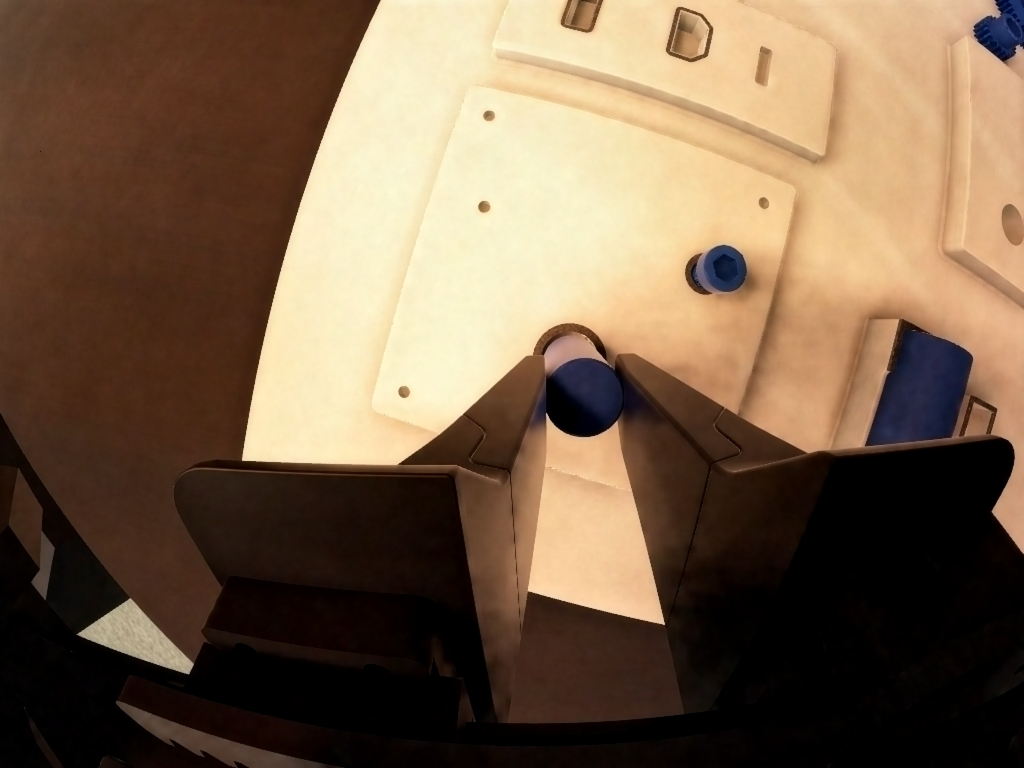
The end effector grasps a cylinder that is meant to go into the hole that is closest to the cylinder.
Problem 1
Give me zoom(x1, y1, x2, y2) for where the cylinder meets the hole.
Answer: zoom(510, 310, 610, 410)
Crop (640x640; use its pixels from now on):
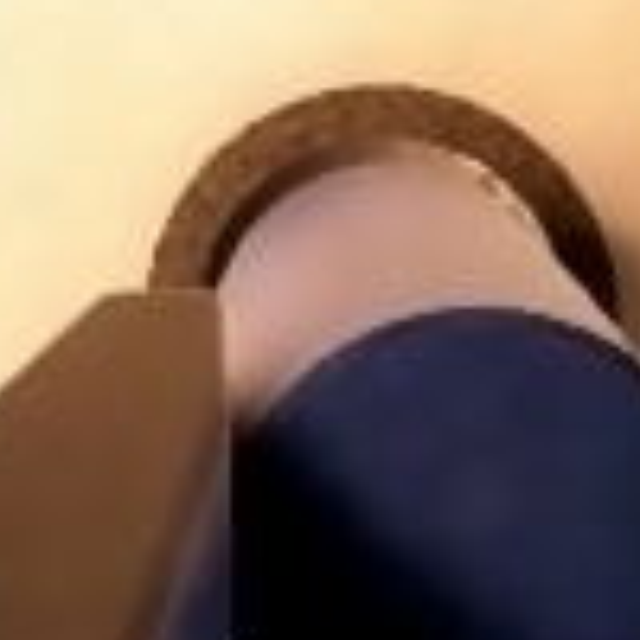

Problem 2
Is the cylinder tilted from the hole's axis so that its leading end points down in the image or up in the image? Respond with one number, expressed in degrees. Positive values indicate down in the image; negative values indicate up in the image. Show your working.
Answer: Leading end at (388,337)
30 mm back along its center line: (437,454)
If it were straight, that would be at (421,393)
The difference has a component of 61.9 px down in the image
At about 27.6 px/mm, that's 61.9 / 27.6 = 2.2 mm
Its back end leans asin(2.2 / 30) = 4° that way, so its leading end points up in the image
Final answer: -4

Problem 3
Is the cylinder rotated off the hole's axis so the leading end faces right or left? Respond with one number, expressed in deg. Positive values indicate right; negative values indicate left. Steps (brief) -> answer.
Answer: Leading end at (388,337)
30 mm back along its center line: (437,454)
If it were straight, that would be at (421,393)
The difference has a component of 17.6 px right
At about 27.61 px/mm, that's 17.6 / 27.61 = 0.6 mm
Its back end leans asin(0.6 / 30) = 1° that way, so its leading end points left
Final answer: -1
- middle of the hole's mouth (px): (382,323)
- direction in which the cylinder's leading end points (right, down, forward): [0.05, -0.18, 0.98]
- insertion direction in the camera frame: [0.08, -0.11, 0.99]

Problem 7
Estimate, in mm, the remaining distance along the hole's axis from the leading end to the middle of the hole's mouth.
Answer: Hard to tell from nearly end-on: about 0 to 10 mm. A look from the side would help.
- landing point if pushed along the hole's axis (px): (385,332)
